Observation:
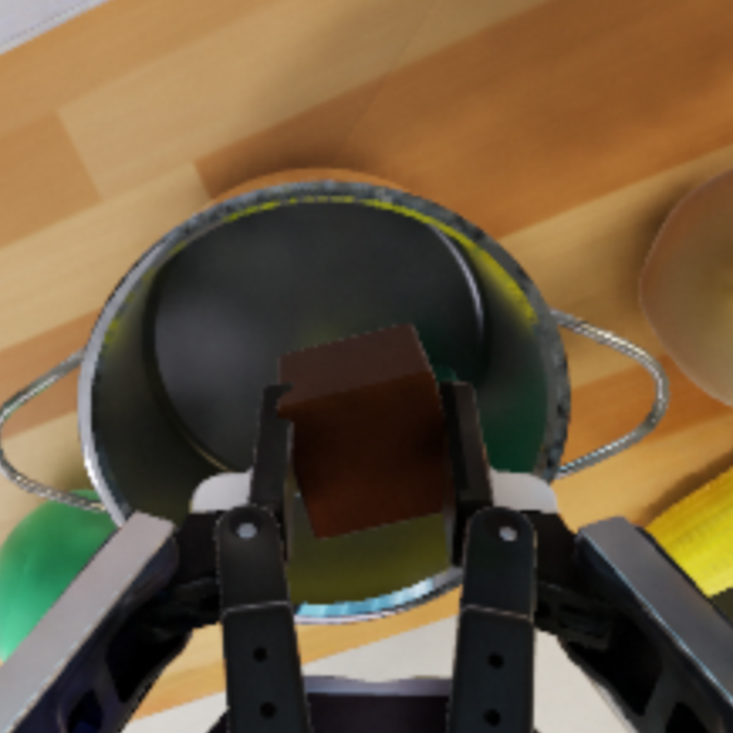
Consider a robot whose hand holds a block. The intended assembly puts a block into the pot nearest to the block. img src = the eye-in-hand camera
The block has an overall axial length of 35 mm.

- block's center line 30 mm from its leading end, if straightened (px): [369, 453]
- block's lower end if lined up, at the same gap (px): [322, 431]
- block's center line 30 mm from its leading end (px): [369, 452]
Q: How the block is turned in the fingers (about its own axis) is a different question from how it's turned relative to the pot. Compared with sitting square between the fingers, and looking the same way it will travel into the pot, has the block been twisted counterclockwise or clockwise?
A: counterclockwise
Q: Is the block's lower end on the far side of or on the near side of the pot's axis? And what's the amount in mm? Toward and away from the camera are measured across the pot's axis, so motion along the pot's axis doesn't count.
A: near side, 8.4 mm
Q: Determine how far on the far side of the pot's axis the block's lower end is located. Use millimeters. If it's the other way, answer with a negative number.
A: -8.4
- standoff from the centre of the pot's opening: 0.7 mm
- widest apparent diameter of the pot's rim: 465 px
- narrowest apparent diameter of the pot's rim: 416 px
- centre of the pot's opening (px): [322, 430]
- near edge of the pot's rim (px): [289, 199]
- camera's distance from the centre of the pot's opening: 21.6 cm
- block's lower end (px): [359, 397]
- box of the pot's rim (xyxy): [92, 197, 556, 615]
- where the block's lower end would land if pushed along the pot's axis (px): [359, 396]
